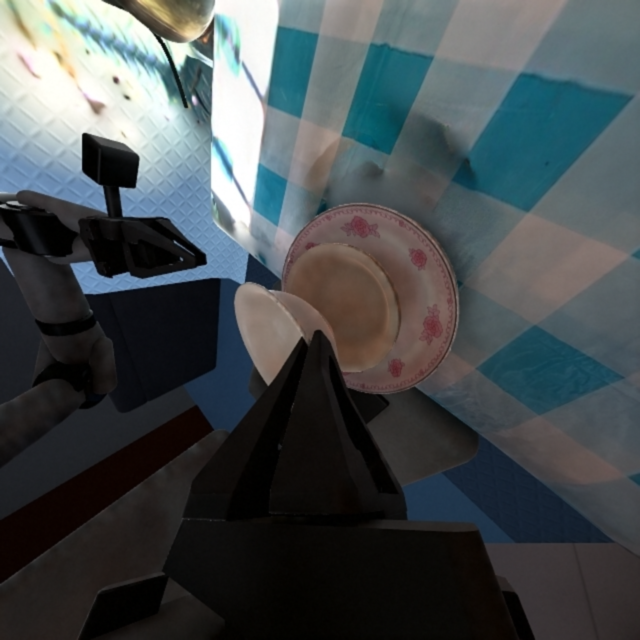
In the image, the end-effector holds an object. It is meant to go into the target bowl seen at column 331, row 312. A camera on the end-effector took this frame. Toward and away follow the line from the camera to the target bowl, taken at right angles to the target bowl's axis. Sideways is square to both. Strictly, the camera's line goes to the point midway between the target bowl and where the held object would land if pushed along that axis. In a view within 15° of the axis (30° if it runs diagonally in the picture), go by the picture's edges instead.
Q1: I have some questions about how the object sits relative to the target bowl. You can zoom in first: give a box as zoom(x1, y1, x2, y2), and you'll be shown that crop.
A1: zoom(250, 220, 470, 440)
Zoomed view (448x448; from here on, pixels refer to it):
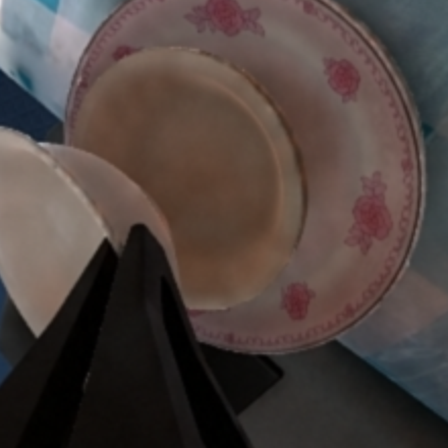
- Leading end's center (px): [132, 228]
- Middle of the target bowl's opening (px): [166, 188]
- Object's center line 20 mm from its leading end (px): [96, 250]
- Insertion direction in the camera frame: [0.61, -0.32, 0.73]
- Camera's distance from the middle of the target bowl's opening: 17.6 cm
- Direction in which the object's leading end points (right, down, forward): [0.71, -0.40, 0.58]
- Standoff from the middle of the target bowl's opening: 14.1 mm
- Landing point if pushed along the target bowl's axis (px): [152, 217]
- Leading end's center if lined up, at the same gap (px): [146, 198]
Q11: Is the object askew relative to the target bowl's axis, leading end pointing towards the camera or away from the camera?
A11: Towards
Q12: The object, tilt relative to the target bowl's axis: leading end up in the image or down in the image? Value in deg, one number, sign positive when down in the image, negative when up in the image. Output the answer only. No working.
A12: -1
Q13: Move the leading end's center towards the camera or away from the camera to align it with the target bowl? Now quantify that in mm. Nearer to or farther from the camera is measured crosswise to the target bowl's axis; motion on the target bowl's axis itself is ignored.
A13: 15.6 mm towards
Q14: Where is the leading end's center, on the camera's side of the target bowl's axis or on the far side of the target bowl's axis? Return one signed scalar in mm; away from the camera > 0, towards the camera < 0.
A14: 15.6
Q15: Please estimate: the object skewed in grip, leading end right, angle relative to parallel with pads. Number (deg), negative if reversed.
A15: 34
